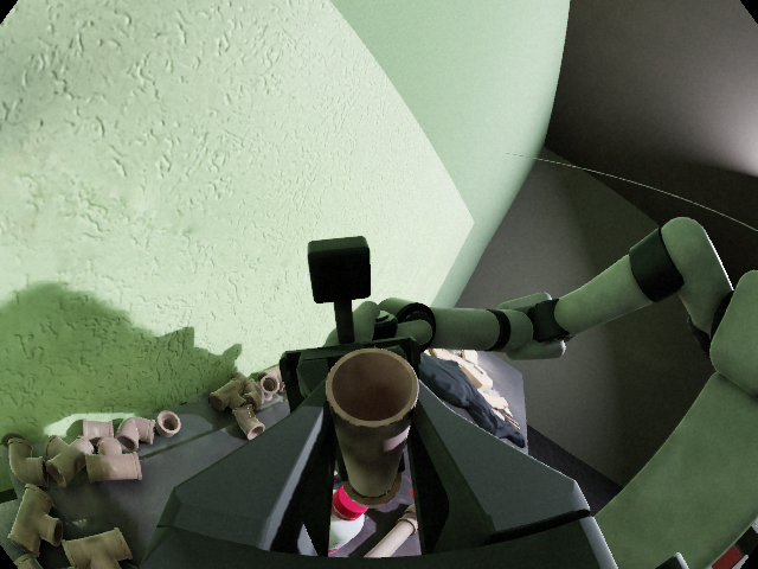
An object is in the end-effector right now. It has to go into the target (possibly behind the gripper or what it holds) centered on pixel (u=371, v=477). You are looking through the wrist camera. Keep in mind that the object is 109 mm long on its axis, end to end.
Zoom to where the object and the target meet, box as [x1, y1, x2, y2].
[290, 399, 460, 569]
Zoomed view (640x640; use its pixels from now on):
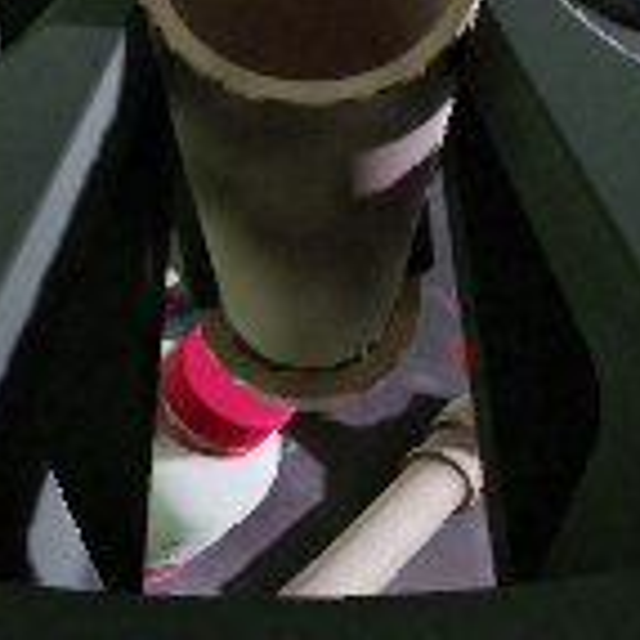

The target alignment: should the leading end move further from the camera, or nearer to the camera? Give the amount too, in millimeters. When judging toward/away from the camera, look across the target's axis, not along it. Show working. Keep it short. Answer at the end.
Leading end at [309, 287], target at [306, 293]
Gap along the axis ≈ 9.9 mm
Pushed straight in, it lands at [310, 304]
Its miss has a component of 10.9 px nearer to the camera
Scale that way ≈ 5.69 px/mm
Offset = 10.9 / 5.69 = 1.9 mm
So: further, 1.9 mm

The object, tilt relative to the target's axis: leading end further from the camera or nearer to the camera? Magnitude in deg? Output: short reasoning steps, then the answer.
If it were straight, the object would be seen about 17° from end-on
It's seen about 13° from end-on
Its rear end leans 17 - 13 = 4° nearer to the camera, so its leading end points further from the camera
So: further, 4°
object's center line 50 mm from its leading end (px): [309, 191]
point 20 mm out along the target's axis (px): [304, 256]
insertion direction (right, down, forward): [-0.01, 0.78, 0.62]
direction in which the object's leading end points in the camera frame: [-0.02, 0.74, 0.67]
